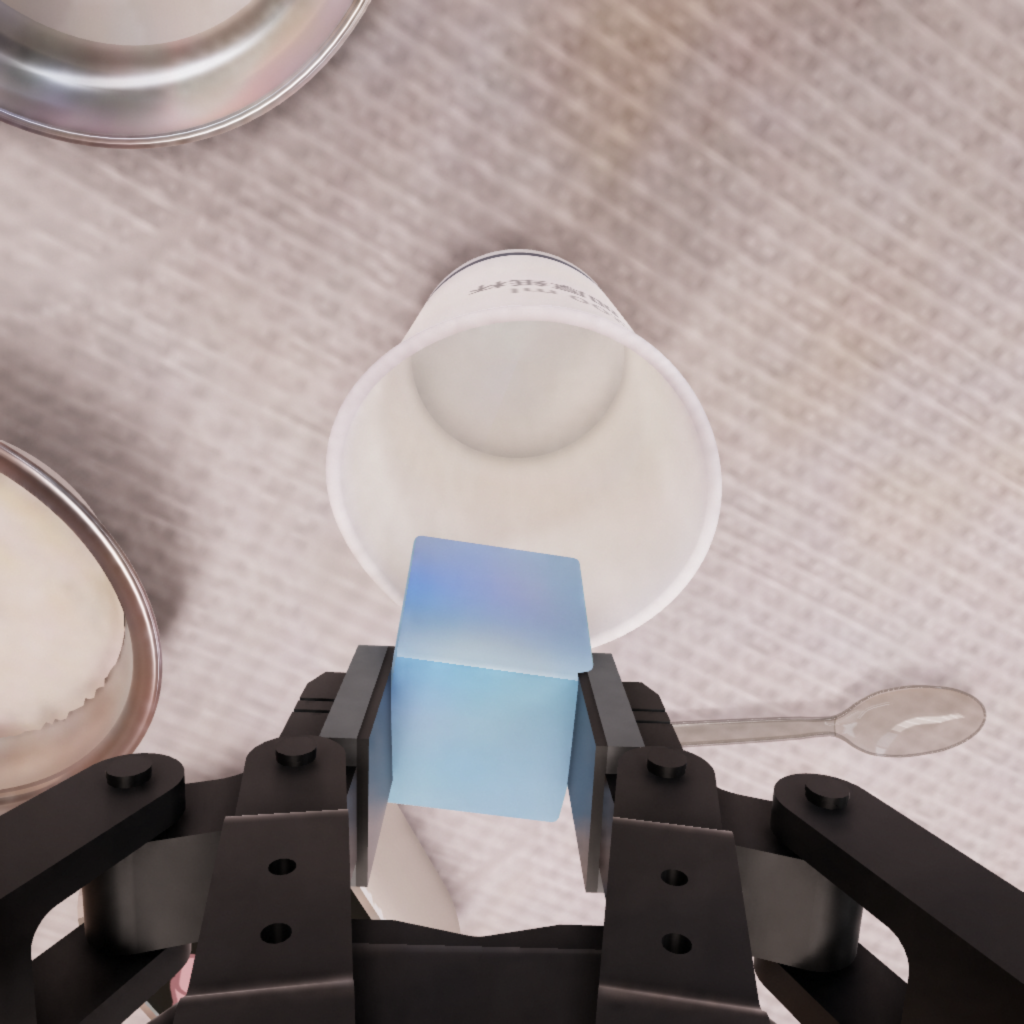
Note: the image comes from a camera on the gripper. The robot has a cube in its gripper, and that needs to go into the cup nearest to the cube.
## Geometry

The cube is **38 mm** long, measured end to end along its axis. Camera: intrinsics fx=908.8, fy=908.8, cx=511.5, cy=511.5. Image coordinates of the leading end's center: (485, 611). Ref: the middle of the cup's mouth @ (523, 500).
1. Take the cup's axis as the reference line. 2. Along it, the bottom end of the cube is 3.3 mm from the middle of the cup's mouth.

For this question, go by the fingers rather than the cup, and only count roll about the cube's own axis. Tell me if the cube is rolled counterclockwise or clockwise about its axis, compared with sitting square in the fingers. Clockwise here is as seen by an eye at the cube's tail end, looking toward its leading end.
clockwise

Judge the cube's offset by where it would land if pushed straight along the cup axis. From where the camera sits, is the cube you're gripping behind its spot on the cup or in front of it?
Behind

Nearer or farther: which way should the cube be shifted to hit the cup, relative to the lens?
Nearer

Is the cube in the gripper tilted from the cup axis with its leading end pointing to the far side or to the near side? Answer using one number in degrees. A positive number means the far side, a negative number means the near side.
0

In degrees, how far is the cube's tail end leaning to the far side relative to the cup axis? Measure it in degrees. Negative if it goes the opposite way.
0

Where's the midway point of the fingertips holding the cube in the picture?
(482, 717)

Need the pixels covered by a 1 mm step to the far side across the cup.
4.6

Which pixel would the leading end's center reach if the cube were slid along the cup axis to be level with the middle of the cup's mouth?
(485, 602)

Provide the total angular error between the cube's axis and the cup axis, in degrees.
1°
